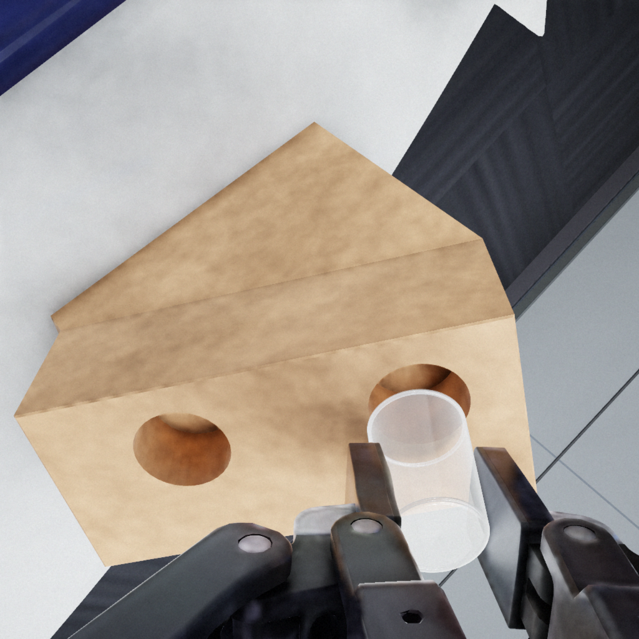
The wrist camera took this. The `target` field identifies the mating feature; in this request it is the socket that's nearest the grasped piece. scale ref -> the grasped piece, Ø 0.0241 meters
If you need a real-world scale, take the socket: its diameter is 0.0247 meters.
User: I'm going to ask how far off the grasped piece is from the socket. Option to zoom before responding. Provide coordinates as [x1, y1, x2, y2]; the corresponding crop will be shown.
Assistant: [280, 300, 570, 590]
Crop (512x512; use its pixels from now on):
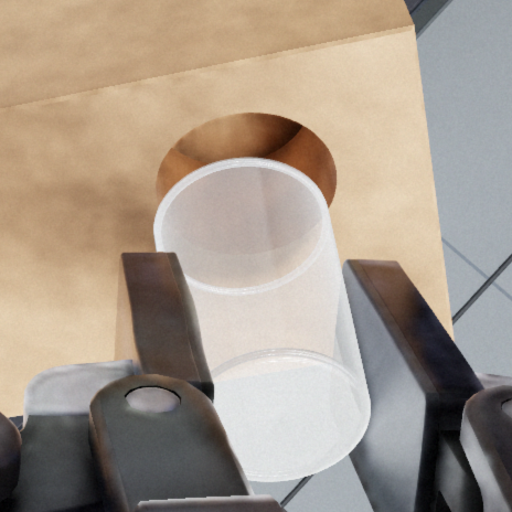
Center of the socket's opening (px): (245, 186)
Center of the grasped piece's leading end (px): (241, 226)
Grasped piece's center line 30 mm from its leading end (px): (271, 393)
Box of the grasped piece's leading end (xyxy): [154, 157, 329, 291]
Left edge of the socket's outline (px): (156, 200)
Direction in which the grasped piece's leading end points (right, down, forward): [-0.01, -0.53, 0.85]
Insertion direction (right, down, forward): [0.00, -0.53, 0.85]
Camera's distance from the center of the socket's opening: 18.0 cm
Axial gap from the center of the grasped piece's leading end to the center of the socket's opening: 2.2 mm
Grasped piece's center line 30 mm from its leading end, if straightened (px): (268, 394)
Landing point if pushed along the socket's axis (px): (239, 216)
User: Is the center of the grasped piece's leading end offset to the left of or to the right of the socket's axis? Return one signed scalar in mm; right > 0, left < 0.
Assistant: -1.6
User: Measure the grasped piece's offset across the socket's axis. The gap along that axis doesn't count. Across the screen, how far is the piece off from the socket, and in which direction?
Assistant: 1.6 mm to the left
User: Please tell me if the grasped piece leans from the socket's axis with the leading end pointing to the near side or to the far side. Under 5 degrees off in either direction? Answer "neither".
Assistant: neither
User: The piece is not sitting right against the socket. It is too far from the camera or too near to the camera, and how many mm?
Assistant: Too far from the camera, by 5.2 mm.
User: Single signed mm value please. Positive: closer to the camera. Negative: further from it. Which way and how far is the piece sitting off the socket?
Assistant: -5.2
